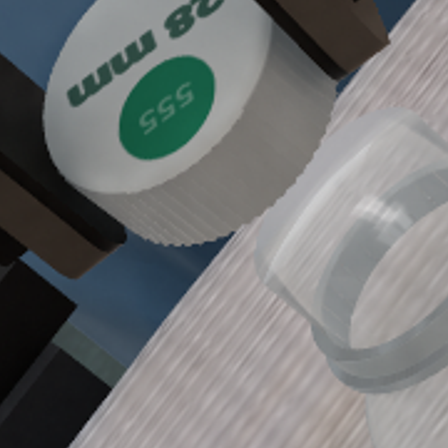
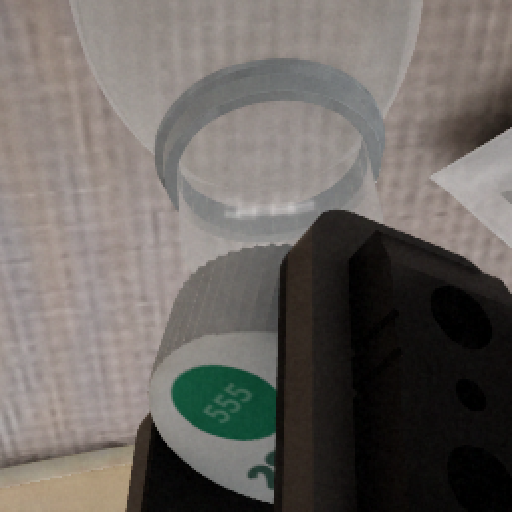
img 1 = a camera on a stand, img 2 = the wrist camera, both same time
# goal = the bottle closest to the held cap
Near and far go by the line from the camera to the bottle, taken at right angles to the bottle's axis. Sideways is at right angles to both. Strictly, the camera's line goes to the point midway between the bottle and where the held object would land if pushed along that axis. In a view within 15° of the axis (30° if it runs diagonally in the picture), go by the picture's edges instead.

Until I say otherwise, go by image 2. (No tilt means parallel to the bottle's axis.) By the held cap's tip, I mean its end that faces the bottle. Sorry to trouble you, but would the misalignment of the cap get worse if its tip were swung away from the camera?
Yes

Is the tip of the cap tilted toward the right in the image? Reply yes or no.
yes

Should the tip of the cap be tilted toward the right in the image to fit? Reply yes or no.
no

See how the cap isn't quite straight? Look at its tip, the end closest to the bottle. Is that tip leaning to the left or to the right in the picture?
Right

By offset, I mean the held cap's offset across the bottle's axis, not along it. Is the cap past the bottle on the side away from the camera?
No
